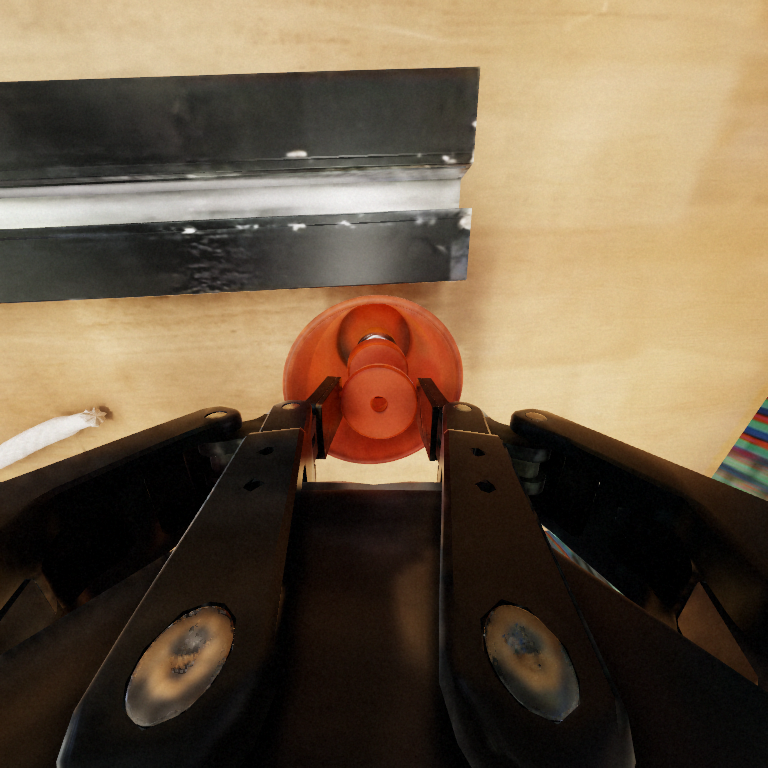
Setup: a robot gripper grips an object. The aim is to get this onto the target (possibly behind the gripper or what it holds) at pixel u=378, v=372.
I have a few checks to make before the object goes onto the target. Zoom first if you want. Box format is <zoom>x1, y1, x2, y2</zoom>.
<zoom>280, 320, 440, 480</zoom>
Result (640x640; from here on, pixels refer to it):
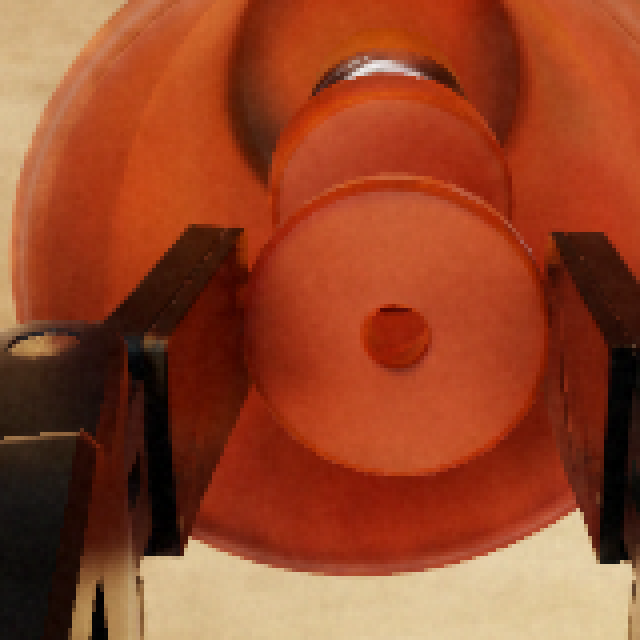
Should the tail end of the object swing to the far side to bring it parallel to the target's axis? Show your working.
If it were straight, the object would be seen about 27° from end-on
It's seen about 20° from end-on
Its tail end leans 27 - 20 = 7° to the near side, so its leading end points to the far side
Final answer: Yes
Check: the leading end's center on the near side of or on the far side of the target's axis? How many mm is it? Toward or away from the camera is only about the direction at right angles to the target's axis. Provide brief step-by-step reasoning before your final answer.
Leading end at [399, 315], target at [392, 210]
Gap along the axis ≈ 26.7 mm
Pushed straight on, it lands at [394, 237]
Its miss has a component of 26.4 px to the far side
Scale that way ≈ 6.08 px/mm
Offset = 26.4 / 6.08 = 4.3 mm
Final answer: Far side, 4.3 mm
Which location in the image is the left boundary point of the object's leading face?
[253, 324]
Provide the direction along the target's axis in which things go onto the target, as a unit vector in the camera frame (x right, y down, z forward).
[-0.05, -0.39, 0.92]
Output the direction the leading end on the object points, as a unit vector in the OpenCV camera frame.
[0.00, -0.28, 0.96]
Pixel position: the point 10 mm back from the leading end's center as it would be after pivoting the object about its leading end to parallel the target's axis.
[402, 353]
